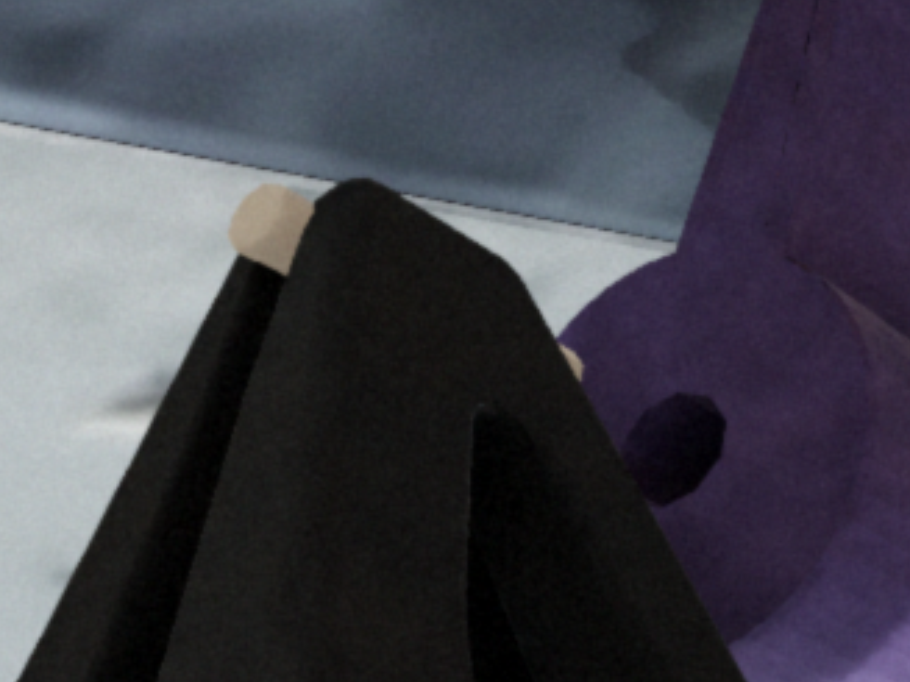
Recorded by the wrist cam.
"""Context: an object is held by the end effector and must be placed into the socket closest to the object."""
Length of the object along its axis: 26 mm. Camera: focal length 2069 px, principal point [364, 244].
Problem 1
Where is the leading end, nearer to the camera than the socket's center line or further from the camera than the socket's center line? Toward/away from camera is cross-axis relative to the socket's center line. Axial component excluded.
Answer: Nearer

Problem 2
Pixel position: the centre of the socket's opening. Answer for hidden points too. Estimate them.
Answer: [670, 449]

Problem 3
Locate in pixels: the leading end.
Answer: [556, 382]

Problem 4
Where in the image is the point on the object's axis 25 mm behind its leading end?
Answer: [271, 224]

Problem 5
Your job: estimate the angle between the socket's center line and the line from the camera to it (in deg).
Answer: 41°

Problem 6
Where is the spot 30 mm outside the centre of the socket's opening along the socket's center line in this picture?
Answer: [379, 283]

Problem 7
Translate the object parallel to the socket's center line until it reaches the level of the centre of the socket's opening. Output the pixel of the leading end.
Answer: [708, 469]

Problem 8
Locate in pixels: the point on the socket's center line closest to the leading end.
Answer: [517, 362]

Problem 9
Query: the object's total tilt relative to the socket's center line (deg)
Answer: 1°
